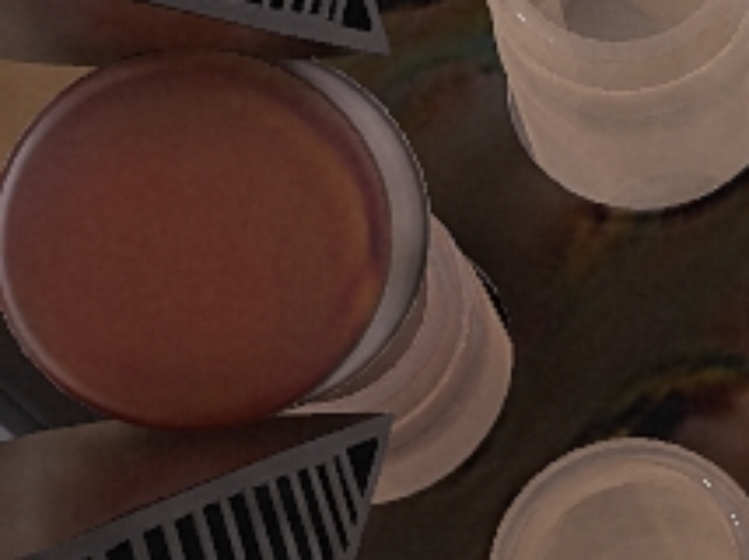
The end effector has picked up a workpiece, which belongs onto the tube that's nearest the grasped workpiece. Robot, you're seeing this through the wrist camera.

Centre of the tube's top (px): [311, 293]
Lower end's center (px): [239, 230]
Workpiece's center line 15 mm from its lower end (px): [189, 239]
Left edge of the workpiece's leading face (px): [41, 223]
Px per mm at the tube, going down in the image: 10.1
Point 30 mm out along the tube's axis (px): [236, 195]
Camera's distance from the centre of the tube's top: 22.7 cm
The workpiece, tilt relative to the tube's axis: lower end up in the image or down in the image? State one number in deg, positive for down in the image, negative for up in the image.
-20
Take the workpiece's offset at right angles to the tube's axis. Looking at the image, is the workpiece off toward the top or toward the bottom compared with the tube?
It's off toward the bottom of the image.
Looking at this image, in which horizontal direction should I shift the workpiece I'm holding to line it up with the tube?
To the left.
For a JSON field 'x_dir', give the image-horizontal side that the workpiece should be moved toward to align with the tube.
left
